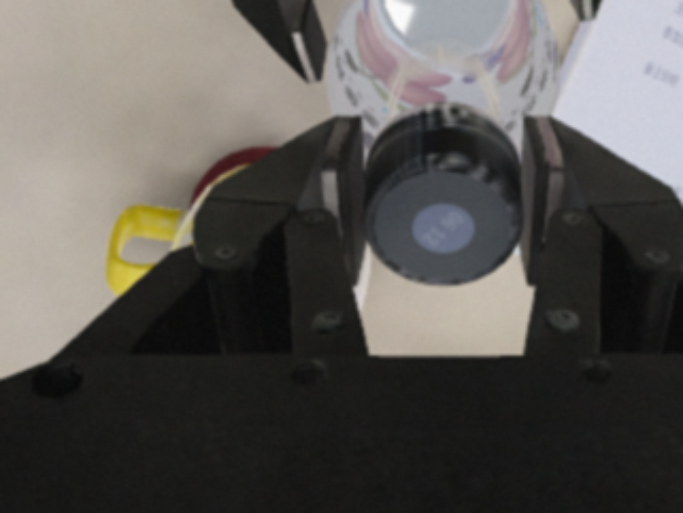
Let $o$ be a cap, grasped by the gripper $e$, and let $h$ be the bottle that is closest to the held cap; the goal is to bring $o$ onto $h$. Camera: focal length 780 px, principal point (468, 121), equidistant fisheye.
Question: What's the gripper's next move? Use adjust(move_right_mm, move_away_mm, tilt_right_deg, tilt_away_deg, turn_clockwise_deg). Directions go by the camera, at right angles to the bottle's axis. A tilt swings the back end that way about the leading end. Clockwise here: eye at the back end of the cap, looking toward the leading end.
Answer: adjust(0.1, -5.1, 0, -11, 0)
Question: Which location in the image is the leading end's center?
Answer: (442, 168)
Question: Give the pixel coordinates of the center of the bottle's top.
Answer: (442, 118)
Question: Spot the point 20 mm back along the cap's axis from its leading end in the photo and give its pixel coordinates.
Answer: (442, 227)
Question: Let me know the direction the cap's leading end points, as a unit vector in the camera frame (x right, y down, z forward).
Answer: [-0.03, -0.49, 0.87]
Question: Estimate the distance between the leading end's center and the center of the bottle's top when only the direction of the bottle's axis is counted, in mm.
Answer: 17.5 mm
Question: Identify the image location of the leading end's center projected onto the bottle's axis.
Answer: (443, 145)
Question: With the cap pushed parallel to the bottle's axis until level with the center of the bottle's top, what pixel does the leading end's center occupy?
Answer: (442, 140)
